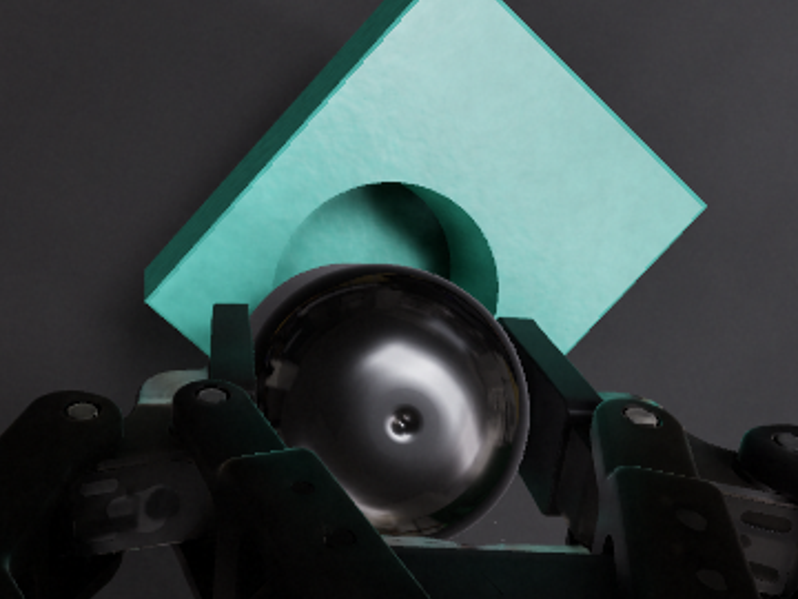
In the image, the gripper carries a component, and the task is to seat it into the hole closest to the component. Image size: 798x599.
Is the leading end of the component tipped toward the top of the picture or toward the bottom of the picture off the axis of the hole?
down
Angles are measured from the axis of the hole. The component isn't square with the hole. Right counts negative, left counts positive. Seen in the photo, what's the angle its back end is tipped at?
4°
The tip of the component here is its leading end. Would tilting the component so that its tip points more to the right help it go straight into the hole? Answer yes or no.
no
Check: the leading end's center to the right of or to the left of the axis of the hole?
left
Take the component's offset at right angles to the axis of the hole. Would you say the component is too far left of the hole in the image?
Yes
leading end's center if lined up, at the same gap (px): [396, 304]
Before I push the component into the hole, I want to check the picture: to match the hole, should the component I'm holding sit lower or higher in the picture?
higher
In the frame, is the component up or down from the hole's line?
It's down from the line in the frame.
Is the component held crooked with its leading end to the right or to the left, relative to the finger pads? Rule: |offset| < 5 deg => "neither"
neither
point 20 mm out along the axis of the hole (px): [413, 317]
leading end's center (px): [348, 380]
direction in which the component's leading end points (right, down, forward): [0.03, 0.03, 1.00]
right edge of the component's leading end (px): [466, 379]
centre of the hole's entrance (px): [385, 296]
